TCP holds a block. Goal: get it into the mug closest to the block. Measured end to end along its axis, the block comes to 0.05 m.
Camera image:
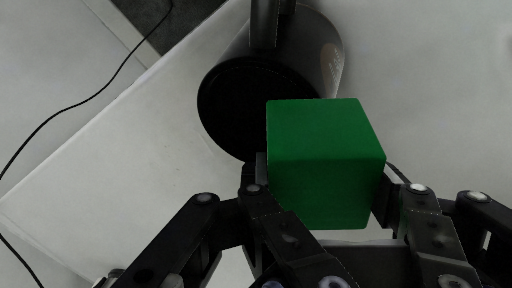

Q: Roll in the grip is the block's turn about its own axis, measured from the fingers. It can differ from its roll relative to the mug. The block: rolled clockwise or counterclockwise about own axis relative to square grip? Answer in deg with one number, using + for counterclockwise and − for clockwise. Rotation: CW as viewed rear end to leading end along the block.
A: 1
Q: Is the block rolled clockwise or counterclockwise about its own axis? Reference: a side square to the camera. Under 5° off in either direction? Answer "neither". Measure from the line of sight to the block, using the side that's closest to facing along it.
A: clockwise
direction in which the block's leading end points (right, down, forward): [0.01, -0.62, 0.78]
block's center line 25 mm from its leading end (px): (314, 163)
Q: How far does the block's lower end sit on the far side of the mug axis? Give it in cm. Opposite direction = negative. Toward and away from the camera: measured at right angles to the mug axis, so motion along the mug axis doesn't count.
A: -1.34
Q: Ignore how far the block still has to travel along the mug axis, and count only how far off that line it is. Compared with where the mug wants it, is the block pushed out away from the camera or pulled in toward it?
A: Pulled in
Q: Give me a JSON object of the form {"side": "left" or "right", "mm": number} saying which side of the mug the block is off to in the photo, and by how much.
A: {"side": "right", "mm": 32.1}
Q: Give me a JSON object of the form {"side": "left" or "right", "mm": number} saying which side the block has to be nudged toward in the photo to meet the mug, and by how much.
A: {"side": "left", "mm": 32.1}
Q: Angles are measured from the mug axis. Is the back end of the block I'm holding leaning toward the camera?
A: Yes.
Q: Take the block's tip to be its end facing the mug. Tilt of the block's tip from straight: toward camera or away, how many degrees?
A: Away, 8°
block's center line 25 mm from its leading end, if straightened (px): (300, 164)
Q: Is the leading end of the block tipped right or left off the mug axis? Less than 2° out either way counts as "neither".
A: left
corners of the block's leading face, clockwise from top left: (265, 99), (358, 96), (345, 164), (267, 166)
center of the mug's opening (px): (257, 122)
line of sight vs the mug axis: 42°
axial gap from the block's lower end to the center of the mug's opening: 0.89 cm
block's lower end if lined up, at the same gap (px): (253, 130)
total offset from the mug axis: 3.47 cm
